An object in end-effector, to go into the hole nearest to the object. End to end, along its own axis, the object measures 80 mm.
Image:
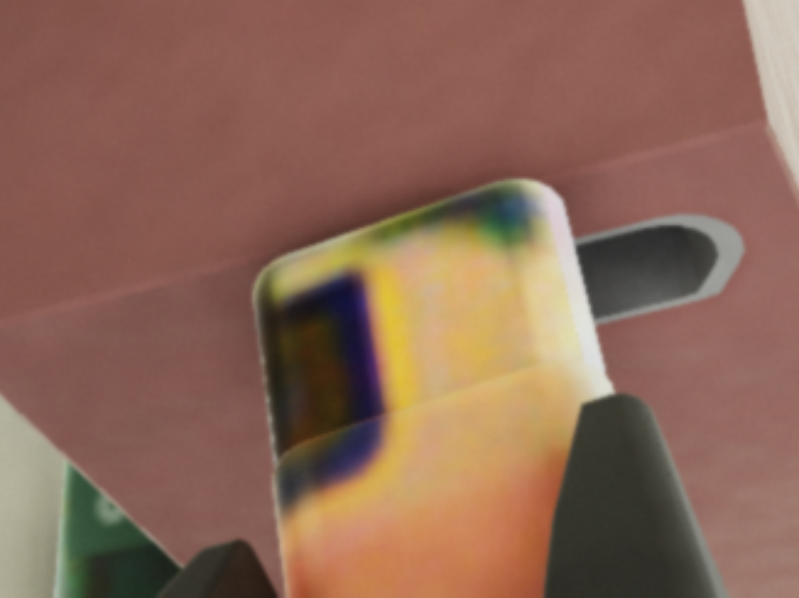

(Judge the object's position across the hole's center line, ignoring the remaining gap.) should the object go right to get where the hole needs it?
yes

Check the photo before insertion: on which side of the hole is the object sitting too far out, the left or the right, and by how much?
The left, 10 mm

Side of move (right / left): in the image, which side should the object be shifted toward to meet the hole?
Right

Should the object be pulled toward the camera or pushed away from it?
pushed

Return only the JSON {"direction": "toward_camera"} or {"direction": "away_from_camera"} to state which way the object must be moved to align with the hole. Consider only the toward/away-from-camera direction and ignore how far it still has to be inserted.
{"direction": "away_from_camera"}

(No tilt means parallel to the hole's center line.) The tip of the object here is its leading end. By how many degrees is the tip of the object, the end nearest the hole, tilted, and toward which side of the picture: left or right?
5° to the left
